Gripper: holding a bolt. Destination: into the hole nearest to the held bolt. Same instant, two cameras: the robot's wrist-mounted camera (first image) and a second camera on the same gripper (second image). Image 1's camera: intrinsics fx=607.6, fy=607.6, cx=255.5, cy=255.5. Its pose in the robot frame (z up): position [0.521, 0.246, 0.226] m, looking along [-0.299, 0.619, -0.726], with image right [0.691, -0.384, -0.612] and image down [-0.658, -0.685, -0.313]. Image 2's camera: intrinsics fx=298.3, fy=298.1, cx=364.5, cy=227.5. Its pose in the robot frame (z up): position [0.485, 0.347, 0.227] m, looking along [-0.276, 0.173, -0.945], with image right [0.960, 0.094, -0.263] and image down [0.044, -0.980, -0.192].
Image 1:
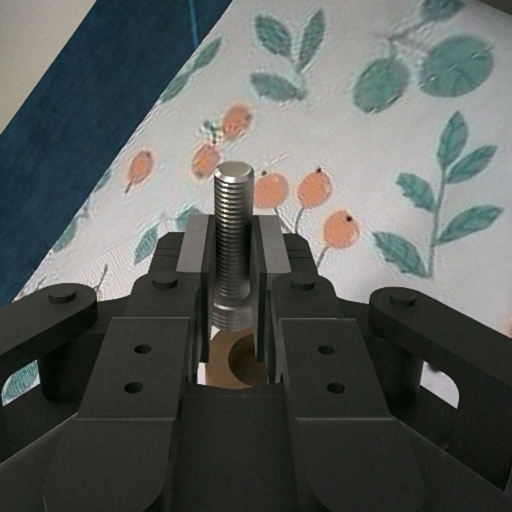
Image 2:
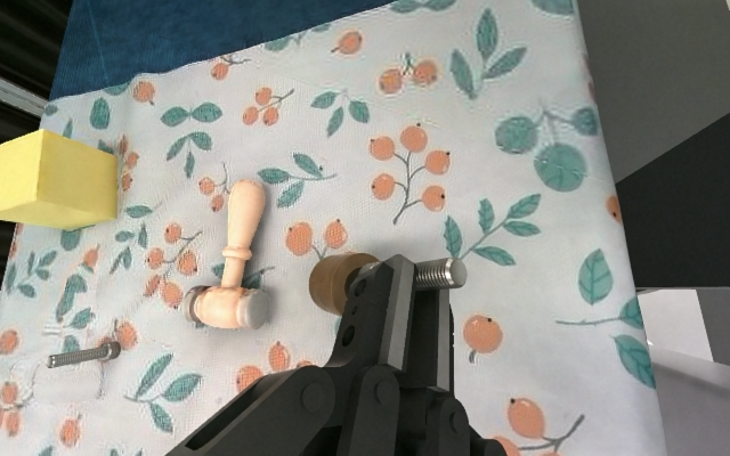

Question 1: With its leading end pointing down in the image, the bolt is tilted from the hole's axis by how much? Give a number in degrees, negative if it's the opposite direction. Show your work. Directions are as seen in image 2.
Leading end at (371, 281)
30 mm back along its center line: (416, 276)
If it were straight, that would be at (413, 285)
The difference has a component of 9.2 px up in the image
At about 2.83 px/mm, that's 9.2 / 2.83 = 3.3 mm
Its back end leans asin(3.3 / 30) = 6° that way, so its leading end points down in the image
Final answer: +6
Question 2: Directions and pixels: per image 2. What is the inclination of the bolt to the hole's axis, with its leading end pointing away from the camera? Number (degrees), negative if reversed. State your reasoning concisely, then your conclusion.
Leading end at (371, 281)
30 mm back along its center line: (416, 276)
If it were straight, that would be at (413, 285)
The difference has a component of 2.0 px away from the camera
At about 2.23 px/mm, that's 2.0 / 2.23 = 0.9 mm
Its back end leans asin(0.9 / 30) = 2° that way, so its leading end points towards the camera
Final answer: -2
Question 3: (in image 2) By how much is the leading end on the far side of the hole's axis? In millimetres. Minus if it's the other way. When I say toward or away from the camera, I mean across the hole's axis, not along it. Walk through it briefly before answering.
Image 2: leading end at (371, 281), hole at (362, 287)
Image 1: leading end at (232, 313), hole at (260, 359)
Let g be the gap along the axis, d the offset away from image 2's camera, and s the offset downward in image 2
s ≈ -3.1 mm
In image 2 it looks 3.6 mm out along the axis: 0.48 g + 0.88 d + 0.02 s = 3.6
In image 1 it looks -9.4 mm across the axis (right is positive): 0.9 d + 0.44 s = -9.4
Solving: g = 24.0 mm, d = -8.9 mm
Final answer: -8.9
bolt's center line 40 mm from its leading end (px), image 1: (233, 201)
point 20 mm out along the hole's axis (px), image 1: (263, 321)
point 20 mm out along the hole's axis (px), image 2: (382, 289)
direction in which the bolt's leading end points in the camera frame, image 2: [-0.52, 0.21, 0.83]
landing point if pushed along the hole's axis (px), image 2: (347, 279)
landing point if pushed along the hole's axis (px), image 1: (230, 359)
